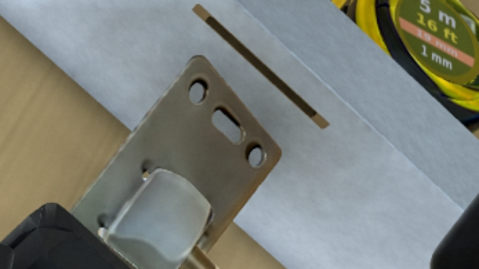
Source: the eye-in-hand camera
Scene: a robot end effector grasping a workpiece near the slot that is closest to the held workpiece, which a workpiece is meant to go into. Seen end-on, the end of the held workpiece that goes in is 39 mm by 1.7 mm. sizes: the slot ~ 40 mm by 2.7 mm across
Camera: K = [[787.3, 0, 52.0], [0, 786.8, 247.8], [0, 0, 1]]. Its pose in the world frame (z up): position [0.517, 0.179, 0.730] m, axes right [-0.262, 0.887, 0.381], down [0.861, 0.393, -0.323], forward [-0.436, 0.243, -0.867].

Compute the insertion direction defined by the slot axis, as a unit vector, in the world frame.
[-0.95, 0.32, 0.00]
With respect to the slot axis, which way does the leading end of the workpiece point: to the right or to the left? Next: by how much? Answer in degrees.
Right, 4°
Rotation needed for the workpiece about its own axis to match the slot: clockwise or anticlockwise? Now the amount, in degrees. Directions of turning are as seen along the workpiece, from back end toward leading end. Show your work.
Across its leading end, its midline runs from x=199, y=51 to x=283, y=148
Matched to the slot, that would run from x=186, y=53 to x=299, y=149
So it's rolled about 22° clockwise
Answer: Anticlockwise, 22°
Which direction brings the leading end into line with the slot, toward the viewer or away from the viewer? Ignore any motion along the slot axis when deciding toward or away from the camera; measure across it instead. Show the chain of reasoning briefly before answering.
Leading end at x=243, y=102, slot at x=261, y=67
Gap along the axis ≈ 21.7 mm
Pushed straight in, it lands at x=276, y=52
Its miss has a component of 20.5 px toward the viewer
Scale that way ≈ 2.96 px/mm
Offset = 20.5 / 2.96 = 6.9 mm
Answer: Away
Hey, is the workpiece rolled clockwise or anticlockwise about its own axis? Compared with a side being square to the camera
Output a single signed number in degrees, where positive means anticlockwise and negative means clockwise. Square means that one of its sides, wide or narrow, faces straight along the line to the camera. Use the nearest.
-33
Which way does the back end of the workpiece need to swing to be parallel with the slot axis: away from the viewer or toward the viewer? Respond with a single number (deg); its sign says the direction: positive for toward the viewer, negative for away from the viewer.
26
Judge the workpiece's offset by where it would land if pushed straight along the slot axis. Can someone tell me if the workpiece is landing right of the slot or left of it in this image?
It's landing right of it.
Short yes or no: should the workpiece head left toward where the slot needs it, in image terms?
Yes
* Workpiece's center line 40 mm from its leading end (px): x=146, y=226
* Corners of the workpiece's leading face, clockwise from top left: x=197, y=50, x=201, y=51, x=285, y=149, x=281, y=148
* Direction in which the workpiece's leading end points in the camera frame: [0.62, -0.79, 0.05]
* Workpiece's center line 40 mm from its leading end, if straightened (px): x=171, y=208
